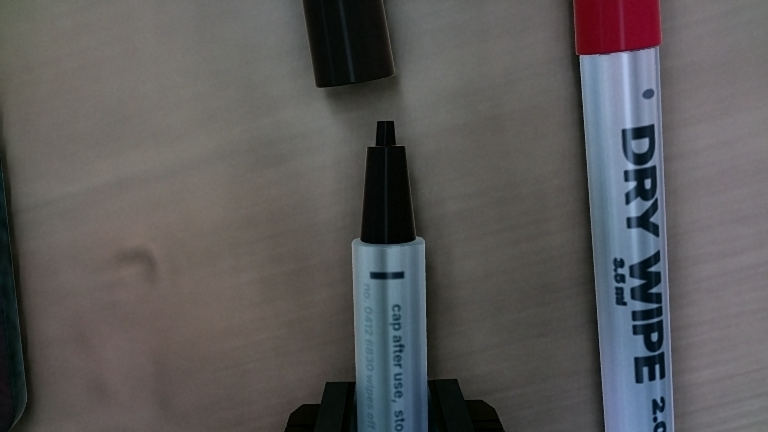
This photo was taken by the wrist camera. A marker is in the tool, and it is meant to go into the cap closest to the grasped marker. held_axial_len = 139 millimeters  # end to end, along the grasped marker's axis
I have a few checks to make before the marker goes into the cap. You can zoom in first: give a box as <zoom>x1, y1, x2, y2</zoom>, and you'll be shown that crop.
<zoom>280, 30, 500, 250</zoom>
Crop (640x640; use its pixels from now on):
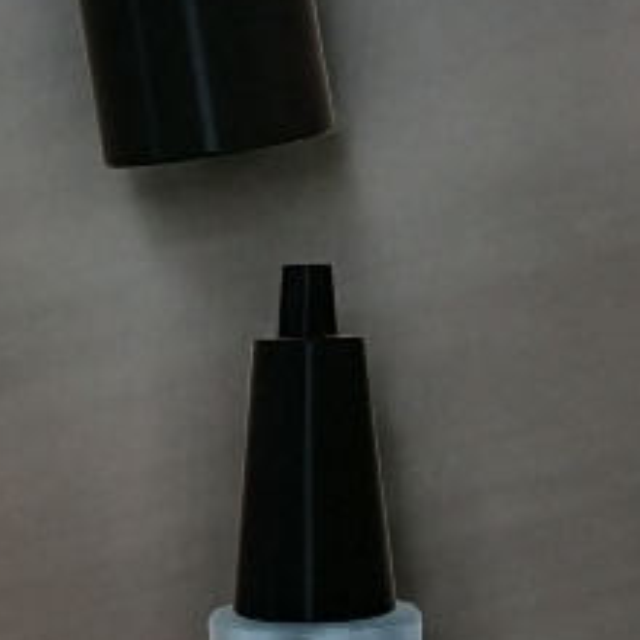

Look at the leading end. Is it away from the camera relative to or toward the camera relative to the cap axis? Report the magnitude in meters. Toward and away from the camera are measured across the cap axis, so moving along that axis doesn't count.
Unclear from this view: probably between 0.0090 m toward and 0.0070 m away. A closer look or another angle would help.

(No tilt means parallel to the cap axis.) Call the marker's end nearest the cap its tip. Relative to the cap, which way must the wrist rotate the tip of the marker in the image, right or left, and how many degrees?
Left, 7.8 degrees

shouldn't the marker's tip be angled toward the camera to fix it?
yes

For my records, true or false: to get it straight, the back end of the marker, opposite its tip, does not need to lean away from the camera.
False

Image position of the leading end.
(306,264)

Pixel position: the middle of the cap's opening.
(220,149)

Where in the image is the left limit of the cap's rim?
(120,165)

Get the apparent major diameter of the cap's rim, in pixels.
202 px

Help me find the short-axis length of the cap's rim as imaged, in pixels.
11 px

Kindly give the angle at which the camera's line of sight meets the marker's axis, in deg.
89.6 deg

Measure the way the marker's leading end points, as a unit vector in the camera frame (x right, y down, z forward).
[-0.02, -0.99, -0.13]

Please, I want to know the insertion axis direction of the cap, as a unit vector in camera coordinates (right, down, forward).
[-0.16, -0.96, -0.25]

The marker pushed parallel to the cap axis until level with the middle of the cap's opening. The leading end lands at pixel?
(286,140)
